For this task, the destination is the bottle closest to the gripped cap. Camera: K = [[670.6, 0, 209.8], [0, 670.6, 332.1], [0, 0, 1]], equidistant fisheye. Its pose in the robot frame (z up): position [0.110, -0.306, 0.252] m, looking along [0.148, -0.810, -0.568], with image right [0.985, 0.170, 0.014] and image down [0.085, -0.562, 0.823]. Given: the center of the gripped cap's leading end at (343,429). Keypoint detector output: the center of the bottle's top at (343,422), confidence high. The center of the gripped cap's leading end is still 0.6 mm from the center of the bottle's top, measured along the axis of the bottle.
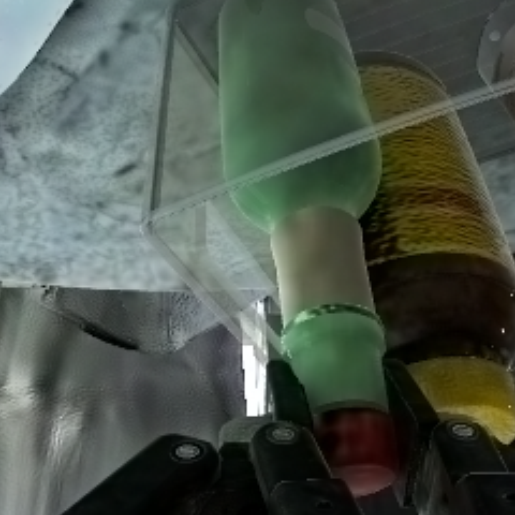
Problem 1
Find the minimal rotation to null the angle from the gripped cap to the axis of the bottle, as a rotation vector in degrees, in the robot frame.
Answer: [-1, 0, 0]
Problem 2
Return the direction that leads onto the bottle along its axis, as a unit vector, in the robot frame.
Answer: [0.00, 0.00, -1.00]
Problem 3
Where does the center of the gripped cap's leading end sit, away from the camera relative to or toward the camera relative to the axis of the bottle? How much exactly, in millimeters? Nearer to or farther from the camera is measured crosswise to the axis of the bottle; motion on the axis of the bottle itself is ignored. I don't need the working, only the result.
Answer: away, 2.4 mm
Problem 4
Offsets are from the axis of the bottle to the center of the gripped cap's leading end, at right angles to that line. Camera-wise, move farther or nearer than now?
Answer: Nearer
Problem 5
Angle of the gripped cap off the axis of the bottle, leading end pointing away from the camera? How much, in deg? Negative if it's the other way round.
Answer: -1
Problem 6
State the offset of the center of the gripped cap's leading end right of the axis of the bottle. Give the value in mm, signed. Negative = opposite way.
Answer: -0.2
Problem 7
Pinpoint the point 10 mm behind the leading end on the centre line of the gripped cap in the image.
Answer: (348,469)
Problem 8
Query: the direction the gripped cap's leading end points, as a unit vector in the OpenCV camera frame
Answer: [-0.02, -0.83, 0.56]
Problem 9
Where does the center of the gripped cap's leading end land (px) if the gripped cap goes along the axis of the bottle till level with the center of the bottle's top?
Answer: (343,427)
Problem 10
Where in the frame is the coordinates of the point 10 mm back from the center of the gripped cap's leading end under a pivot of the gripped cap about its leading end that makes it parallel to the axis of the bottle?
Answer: (348,468)
